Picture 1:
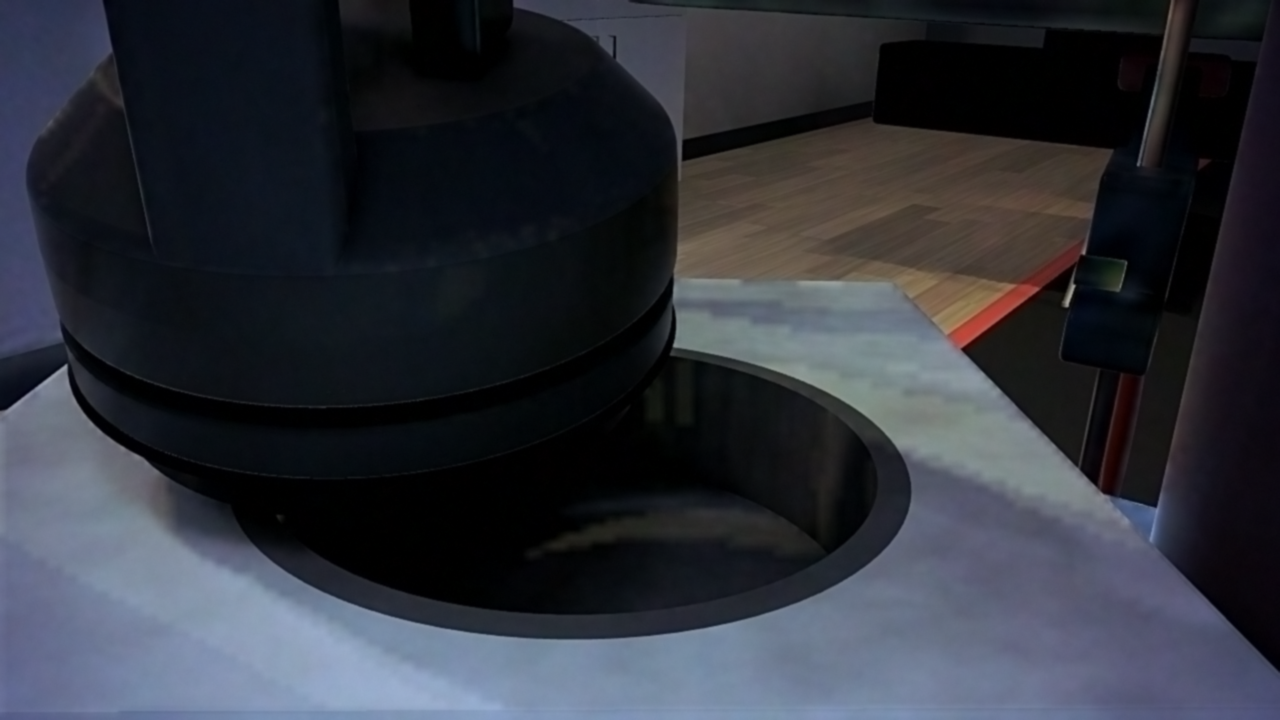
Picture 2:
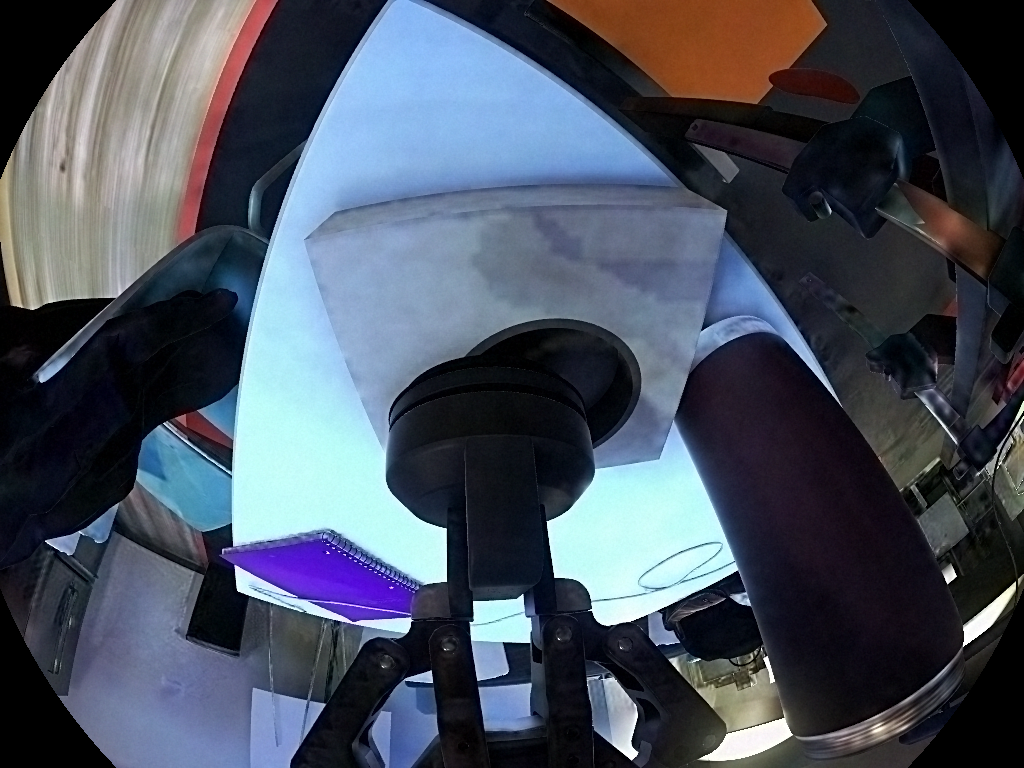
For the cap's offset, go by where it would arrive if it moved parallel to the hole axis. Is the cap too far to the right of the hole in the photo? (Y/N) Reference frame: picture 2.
N

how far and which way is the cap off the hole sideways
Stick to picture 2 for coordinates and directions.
25 mm left

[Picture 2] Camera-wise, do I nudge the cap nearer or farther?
farther

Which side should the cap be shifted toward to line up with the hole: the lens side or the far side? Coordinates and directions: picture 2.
the far side

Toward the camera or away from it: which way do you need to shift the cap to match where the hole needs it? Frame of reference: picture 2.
Away

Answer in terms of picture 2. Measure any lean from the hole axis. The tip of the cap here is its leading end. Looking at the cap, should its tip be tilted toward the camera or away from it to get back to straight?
away

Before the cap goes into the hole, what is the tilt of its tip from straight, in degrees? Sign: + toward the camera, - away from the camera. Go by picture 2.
+11°

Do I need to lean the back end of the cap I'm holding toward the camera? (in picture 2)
Yes.
